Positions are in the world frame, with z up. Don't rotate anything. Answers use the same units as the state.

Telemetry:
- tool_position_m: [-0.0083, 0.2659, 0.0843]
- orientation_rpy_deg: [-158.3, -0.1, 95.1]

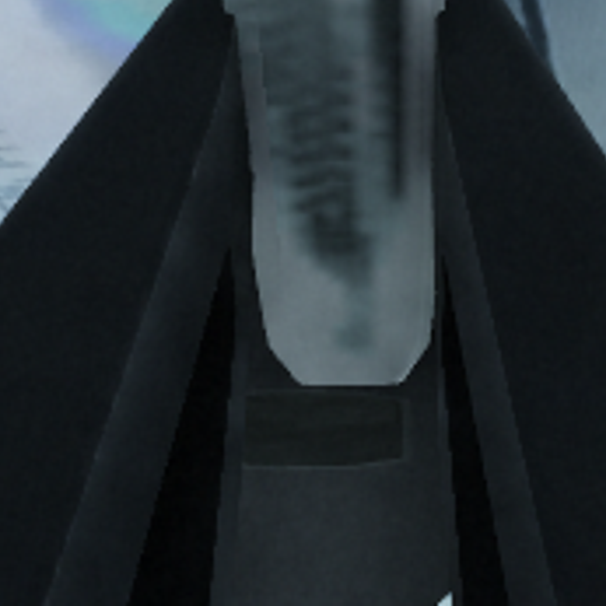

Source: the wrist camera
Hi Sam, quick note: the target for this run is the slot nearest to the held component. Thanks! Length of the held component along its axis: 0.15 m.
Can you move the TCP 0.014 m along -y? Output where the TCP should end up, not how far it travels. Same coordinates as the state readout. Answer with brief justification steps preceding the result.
Now at [-0.0083, 0.2659, 0.0843]
Move by [0.0000, -0.0140, 0.0000]
x: -0.0083 + 0.0000 = -0.0083
y: 0.2659 - 0.0140 = 0.2519
z: 0.0843 + 0.0000 = 0.0843
Answer: [-0.0083, 0.2519, 0.0843]
